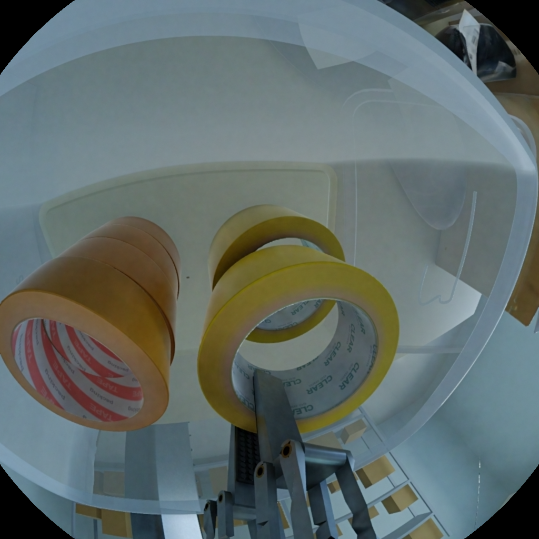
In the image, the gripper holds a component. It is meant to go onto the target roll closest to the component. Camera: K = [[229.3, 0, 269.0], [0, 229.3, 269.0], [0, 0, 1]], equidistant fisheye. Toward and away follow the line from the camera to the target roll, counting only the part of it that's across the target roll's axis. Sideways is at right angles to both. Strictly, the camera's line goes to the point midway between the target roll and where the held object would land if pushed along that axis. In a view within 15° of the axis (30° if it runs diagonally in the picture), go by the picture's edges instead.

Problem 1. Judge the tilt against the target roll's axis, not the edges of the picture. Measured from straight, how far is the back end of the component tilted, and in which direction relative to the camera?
13°, toward the camera
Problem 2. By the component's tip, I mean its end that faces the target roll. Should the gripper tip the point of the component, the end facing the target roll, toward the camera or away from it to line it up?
Toward the camera
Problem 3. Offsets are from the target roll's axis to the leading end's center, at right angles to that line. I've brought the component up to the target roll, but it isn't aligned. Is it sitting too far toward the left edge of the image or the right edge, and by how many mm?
The left edge, 15.1 mm
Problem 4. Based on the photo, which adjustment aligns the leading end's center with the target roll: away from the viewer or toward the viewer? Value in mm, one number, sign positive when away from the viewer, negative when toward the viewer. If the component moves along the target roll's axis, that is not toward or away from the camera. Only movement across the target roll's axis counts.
-11.9
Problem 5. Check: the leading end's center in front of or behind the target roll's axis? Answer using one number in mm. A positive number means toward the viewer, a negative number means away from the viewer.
-11.9
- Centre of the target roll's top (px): (285, 288)
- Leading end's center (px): (285, 322)
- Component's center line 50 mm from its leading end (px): (304, 359)
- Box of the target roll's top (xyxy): [212, 215, 346, 343]
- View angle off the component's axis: 30 degrees
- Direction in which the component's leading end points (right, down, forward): [-0.17, -0.23, 0.96]
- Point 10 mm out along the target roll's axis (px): (290, 294)
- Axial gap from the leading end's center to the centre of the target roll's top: 20.4 mm
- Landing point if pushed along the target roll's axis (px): (276, 308)
